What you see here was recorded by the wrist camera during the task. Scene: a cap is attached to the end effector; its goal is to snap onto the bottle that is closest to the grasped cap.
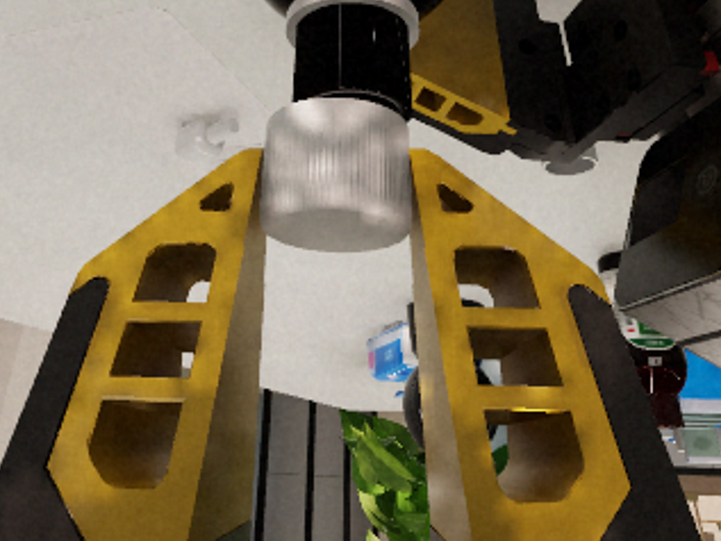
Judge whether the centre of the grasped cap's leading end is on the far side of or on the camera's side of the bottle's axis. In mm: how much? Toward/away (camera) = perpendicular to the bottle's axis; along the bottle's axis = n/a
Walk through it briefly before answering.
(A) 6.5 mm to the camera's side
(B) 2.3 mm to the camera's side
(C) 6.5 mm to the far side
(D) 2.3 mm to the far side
Leading end at (337, 129), bottle at (351, 113)
Gap along the axis ≈ 2.3 mm
Pushed straight on, it lands at (337, 118)
Its miss has a component of 5.0 px away from the camera
Scale that way ≈ 2.19 px/mm
Offset = 5.0 / 2.19 = 2.3 mm
Answer: D
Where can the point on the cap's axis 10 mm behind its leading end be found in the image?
(336, 180)
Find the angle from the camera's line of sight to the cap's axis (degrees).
66
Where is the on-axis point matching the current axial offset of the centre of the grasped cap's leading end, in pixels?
(351, 125)
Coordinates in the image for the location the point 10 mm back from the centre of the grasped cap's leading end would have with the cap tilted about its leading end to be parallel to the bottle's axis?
(336, 180)
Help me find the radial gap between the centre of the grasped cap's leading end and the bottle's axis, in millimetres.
3.6
